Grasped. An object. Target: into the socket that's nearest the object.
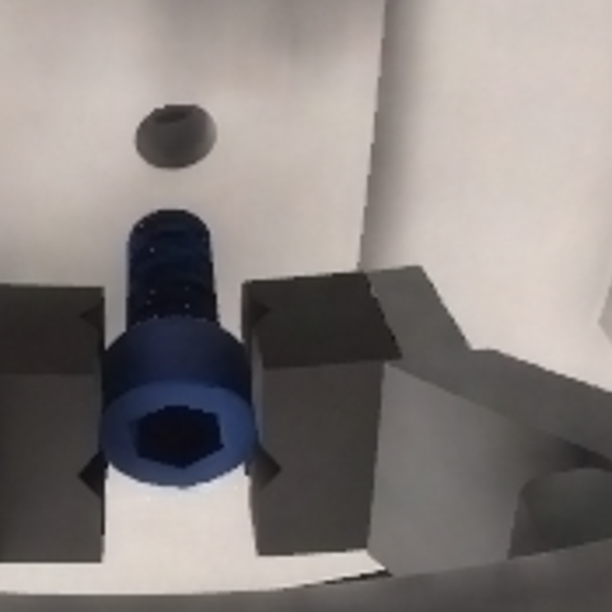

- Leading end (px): (168, 239)
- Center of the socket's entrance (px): (176, 137)
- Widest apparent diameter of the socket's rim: 82 px
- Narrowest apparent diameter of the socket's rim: 63 px
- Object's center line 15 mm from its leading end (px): (173, 334)
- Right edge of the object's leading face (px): (209, 231)
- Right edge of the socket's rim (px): (216, 128)
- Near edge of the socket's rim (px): (169, 105)
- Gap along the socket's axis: 15 mm
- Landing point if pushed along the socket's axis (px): (149, 146)
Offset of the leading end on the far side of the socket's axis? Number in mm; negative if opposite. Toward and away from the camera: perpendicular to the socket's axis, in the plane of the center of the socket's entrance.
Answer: 0
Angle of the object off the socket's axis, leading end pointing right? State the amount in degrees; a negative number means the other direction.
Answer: 5
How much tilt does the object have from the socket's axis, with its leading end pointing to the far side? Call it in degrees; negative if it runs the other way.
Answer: 9
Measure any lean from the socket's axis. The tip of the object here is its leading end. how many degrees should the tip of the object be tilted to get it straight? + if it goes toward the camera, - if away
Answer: +9°
